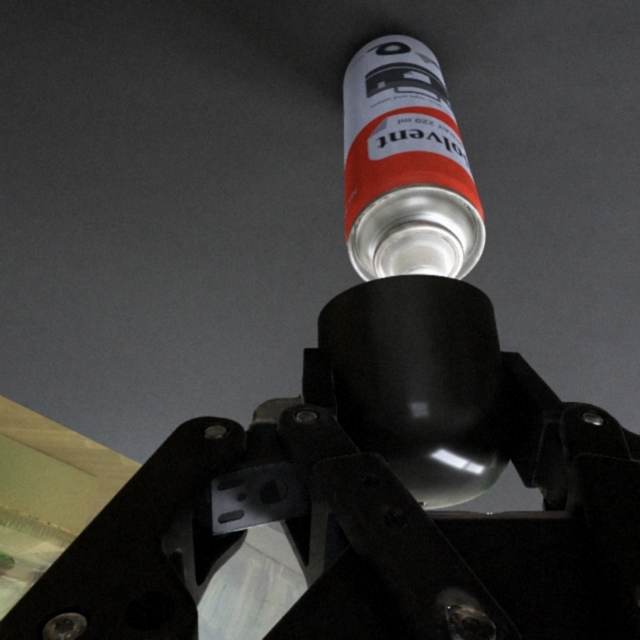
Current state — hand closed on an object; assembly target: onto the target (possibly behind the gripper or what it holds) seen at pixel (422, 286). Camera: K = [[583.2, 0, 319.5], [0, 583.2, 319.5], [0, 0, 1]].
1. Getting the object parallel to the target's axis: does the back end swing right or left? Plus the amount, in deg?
right, 1°

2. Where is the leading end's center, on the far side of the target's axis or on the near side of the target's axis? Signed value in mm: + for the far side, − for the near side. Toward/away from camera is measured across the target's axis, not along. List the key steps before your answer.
Leading end at [404, 322], target at [422, 286]
Gap along the axis ≈ 26.2 mm
Pushed straight on, it lands at [397, 265]
Its miss has a component of 24.2 px to the near side
Scale that way ≈ 2.22 px/mm
Offset = 24.2 / 2.22 = 10.9 mm
So: -10.9

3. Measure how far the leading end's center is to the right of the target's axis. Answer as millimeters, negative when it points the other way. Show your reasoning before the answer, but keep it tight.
Leading end at [404, 322], target at [422, 286]
Gap along the axis ≈ 26.2 mm
Pushed straight on, it lands at [397, 265]
Its miss has a component of 21.2 px left
Scale that way ≈ 3.01 px/mm
Offset = 21.2 / 3.01 = 7.0 mm
So: -7.0

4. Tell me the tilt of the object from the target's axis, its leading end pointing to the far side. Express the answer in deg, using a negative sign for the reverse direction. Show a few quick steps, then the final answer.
If it were straight, the object would be seen about 46° from end-on
It's seen about 61° from end-on
Its back end leans 61 - 46 = 15° to the far side, so its leading end points to the near side
So: -15

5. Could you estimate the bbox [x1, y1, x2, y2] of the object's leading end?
[317, 273, 493, 359]

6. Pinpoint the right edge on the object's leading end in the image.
[493, 312]

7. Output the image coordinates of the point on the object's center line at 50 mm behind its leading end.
[419, 491]

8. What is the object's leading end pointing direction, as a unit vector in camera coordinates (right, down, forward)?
[-0.01, -0.87, 0.49]

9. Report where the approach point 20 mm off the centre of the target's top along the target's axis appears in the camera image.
[428, 328]

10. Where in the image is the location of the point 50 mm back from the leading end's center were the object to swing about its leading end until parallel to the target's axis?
[420, 470]
